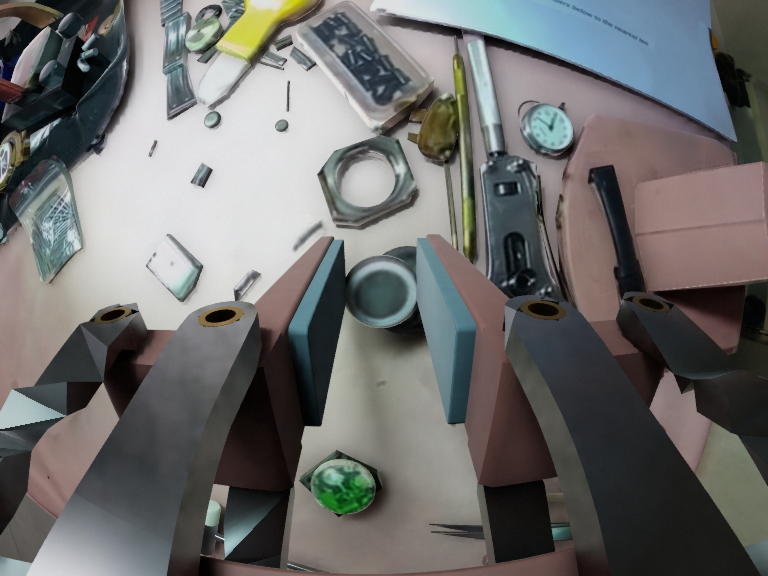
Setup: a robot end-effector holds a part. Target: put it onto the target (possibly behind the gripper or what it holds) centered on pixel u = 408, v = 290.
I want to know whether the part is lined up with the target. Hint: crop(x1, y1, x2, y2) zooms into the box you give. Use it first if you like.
crop(240, 170, 490, 420)
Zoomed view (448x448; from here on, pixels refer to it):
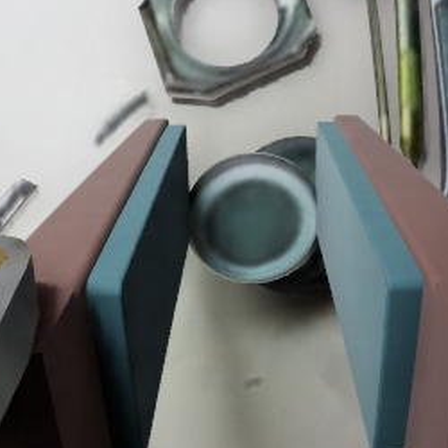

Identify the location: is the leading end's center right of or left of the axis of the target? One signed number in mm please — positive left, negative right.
9.7

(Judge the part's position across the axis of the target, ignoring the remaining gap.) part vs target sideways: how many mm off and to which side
9.7 mm, left

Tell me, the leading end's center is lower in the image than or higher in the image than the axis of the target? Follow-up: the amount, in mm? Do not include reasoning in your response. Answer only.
0.1 mm lower

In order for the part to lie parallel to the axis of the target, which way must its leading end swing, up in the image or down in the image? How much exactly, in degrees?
Hard to tell from this view: somewhere between 11° down and 40° down. A closer look or another angle would help.

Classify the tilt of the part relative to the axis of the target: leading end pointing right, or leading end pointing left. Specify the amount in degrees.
Hard to tell from this view: somewhere between 24° left and 5° right. A closer look or another angle would help.
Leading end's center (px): (253, 216)
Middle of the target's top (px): (301, 216)
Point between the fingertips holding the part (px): (252, 180)
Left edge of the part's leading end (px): (185, 217)
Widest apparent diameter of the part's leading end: 136 px
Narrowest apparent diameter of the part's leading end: 126 px
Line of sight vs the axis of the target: 4°
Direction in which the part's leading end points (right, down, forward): [-0.02, -0.34, 0.94]
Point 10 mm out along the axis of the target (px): (305, 216)
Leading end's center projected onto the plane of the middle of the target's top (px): (254, 217)
